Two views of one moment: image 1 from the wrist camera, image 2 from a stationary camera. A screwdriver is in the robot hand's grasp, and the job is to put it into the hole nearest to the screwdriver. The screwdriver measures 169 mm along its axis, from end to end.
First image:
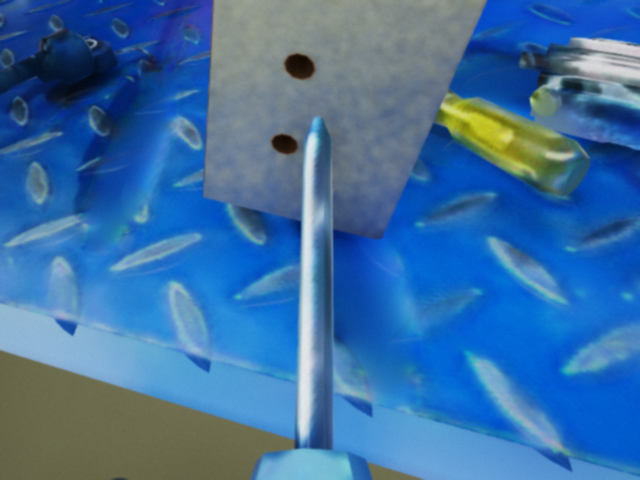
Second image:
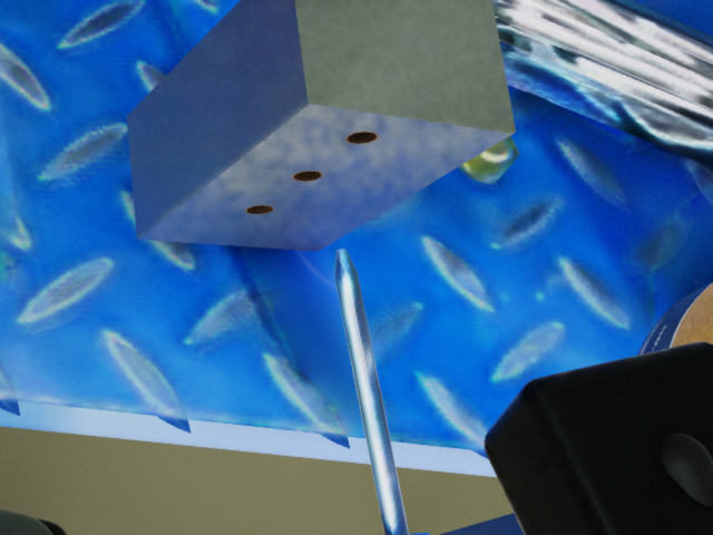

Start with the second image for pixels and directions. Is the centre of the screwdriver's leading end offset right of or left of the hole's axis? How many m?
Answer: Right, 0.0058 m
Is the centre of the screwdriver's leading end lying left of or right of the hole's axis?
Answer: Right
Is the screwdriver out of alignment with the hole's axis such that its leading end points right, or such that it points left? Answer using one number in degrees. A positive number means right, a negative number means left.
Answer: -3.8
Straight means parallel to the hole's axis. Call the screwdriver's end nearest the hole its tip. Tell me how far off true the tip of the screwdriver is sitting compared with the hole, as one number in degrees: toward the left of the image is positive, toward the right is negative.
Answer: 3.8°
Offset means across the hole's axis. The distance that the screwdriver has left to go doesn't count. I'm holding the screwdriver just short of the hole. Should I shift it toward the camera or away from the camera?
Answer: I should shift it toward the camera.
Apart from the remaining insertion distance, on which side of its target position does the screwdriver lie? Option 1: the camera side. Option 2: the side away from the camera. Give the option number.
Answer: 2
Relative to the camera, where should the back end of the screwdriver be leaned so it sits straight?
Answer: Toward the camera
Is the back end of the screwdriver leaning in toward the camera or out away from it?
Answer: away
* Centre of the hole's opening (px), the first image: (299, 66)
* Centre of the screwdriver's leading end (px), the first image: (318, 119)
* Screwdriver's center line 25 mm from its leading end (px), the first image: (317, 210)
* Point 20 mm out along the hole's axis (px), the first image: (284, 113)
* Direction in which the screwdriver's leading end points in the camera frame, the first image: [0.00, -0.83, 0.55]
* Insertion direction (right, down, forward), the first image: [0.14, -0.73, 0.67]
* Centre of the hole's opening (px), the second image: (307, 176)
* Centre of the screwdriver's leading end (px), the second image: (340, 249)
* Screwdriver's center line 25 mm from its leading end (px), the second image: (361, 349)
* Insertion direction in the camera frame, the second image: [-0.13, -0.95, 0.28]
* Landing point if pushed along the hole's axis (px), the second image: (331, 179)
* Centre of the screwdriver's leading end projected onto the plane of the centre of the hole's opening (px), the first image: (328, 76)
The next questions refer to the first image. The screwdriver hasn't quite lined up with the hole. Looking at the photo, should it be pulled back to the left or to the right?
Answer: It should be pulled back to the left.
